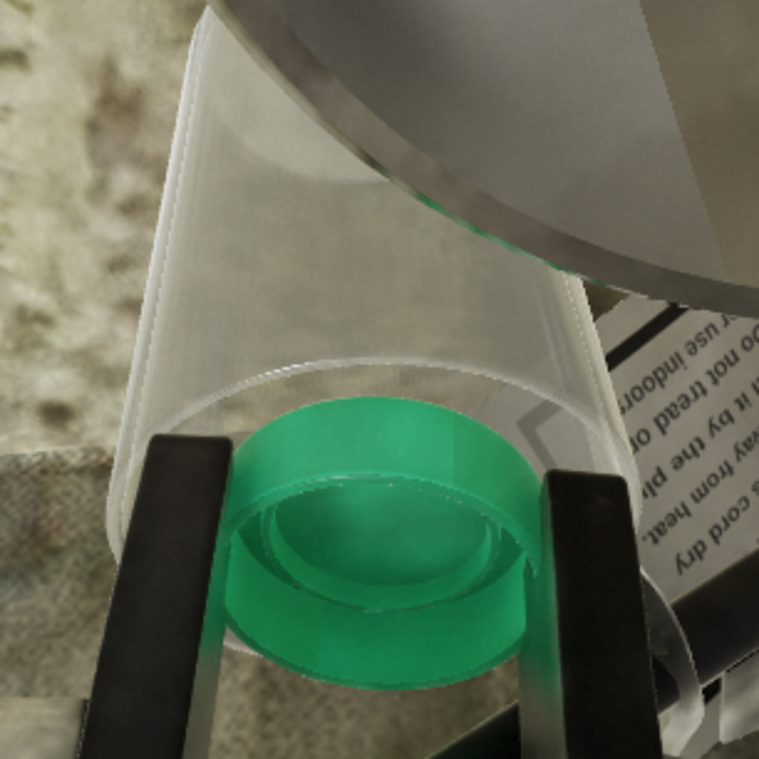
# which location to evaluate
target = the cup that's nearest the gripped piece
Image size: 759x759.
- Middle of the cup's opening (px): (374,531)
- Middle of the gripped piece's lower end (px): (381,505)
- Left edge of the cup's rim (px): (122,544)
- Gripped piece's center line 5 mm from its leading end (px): (379,550)
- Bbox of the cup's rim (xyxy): [120, 367, 626, 662]
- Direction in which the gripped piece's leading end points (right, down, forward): [0.07, -0.60, 0.79]
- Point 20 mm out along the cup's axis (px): (384,723)
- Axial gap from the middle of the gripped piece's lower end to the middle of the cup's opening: 5 mm
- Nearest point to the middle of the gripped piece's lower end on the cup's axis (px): (376,572)
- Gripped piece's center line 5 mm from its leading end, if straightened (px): (384,553)
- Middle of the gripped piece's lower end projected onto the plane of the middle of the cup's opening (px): (379,464)

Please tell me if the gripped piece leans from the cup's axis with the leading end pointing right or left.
Right

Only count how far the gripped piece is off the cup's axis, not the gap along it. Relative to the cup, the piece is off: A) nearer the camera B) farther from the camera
A

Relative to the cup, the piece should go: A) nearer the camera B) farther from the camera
B

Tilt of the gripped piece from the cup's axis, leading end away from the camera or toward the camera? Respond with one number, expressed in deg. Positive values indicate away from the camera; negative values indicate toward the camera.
5

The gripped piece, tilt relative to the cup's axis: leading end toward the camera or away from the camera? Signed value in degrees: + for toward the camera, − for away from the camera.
-5

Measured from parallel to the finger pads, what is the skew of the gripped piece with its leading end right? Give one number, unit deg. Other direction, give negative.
0
